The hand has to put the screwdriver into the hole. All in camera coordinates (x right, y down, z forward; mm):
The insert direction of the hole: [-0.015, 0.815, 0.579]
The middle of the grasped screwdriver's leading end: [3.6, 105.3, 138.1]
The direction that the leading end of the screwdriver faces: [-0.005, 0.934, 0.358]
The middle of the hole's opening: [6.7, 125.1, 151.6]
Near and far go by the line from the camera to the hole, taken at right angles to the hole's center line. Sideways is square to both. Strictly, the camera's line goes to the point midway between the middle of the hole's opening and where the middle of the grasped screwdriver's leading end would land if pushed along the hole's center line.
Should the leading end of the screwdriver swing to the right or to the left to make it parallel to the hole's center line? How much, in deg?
3° left

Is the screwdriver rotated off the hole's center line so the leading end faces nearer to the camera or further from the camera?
nearer

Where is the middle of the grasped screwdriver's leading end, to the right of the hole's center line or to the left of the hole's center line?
left
